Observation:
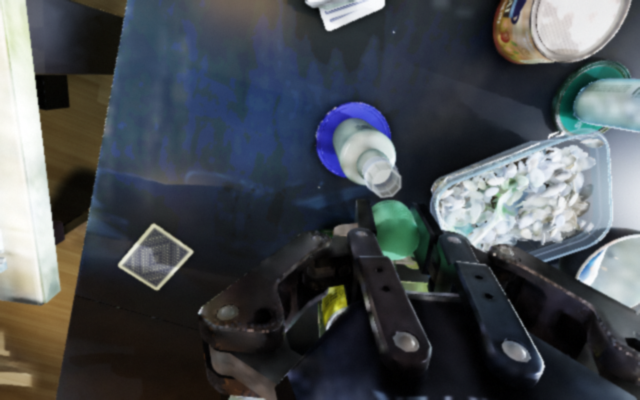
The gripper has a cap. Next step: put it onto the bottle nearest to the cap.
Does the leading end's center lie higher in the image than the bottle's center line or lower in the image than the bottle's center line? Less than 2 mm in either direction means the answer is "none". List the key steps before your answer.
Leading end at [388, 220], bottle at [386, 183]
Gap along the axis ≈ 36.1 mm
Pushed straight on, it lands at [374, 196]
Its miss has a component of 12.8 px toward the bottom of the picture
Scale that way ≈ 1.42 px/mm
Offset = 12.8 / 1.42 = 9.0 mm
So: lower
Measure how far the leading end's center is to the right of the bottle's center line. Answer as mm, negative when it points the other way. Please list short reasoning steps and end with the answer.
Leading end at [388, 220], bottle at [386, 183]
Gap along the axis ≈ 36.1 mm
Pushed straight on, it lands at [374, 196]
Its miss has a component of 10.7 px to the left
Scale that way ≈ 1.5 px/mm
Offset = 10.7 / 1.5 = 7.1 mm
So: -7.1
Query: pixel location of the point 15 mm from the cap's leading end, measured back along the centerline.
[392, 234]
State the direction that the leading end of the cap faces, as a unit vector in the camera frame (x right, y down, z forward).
[0.06, -0.41, 0.91]
